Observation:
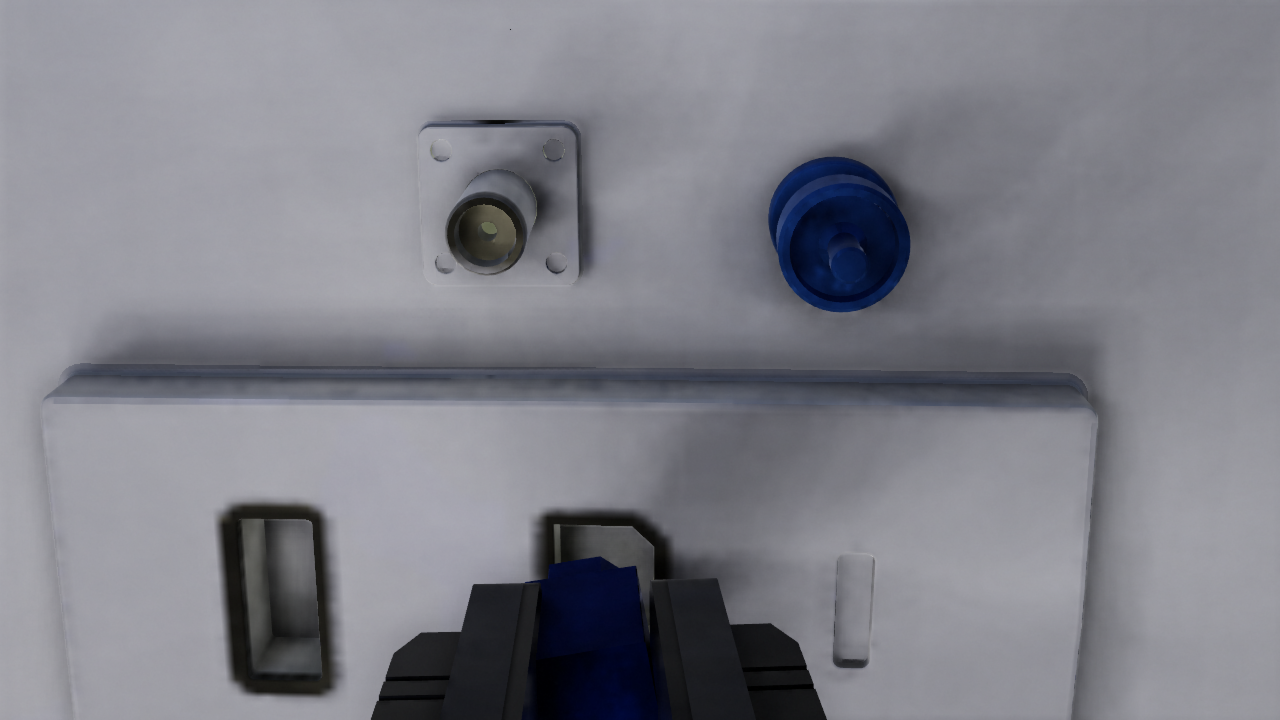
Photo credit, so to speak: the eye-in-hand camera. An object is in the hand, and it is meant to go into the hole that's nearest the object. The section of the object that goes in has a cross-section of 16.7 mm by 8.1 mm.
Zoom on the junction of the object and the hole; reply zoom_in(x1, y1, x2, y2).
zoom_in(440, 430, 730, 720)
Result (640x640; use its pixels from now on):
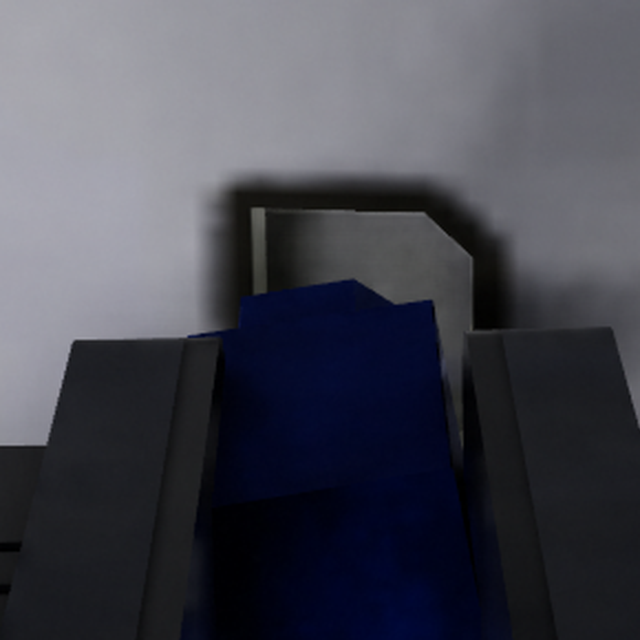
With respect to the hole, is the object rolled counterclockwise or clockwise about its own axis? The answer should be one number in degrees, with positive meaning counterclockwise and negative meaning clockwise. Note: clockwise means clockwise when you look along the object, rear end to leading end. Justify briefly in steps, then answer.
Across its leading end, its midline runs from [267, 444] to [422, 418]
Matched to the hole, that would run from [266, 433] to [423, 429]
So it's rolled about 9° counterclockwise
Final answer: +9
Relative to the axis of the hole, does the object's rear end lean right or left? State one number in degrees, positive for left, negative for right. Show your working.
Leading end at [344, 431]
10 mm back along its center line: [349, 528]
If it were straight, that would be at [334, 527]
The difference has a component of 15.1 px right
At about 20.96 px/mm, that's 15.1 / 20.96 = 0.7 mm
Its rear end leans asin(0.7 / 10) = 4° that way, so its leading end points left
Final answer: -4
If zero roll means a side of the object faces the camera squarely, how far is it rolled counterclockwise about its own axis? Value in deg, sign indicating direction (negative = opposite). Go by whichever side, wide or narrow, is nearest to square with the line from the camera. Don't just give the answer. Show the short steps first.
Across its leading end, its midline runs from [267, 444] to [422, 418]
Square to the camera, that would run from [266, 435] to [423, 427]
So it's rolled about 7° counterclockwise
Final answer: +7
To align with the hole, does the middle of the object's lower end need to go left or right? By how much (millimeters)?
right, 0.7 mm
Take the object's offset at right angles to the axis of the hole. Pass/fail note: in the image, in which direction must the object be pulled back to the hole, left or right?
Right
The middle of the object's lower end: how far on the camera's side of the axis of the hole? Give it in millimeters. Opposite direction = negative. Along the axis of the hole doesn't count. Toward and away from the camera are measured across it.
-0.6
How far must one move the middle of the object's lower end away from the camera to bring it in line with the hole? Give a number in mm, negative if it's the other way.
-0.6
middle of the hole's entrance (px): [362, 390]
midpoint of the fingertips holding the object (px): [349, 597]
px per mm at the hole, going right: 19.4
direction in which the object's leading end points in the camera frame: [-0.05, -0.29, 0.95]
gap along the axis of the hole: 3.7 mm
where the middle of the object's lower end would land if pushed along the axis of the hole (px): [348, 399]
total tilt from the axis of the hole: 4 degrees
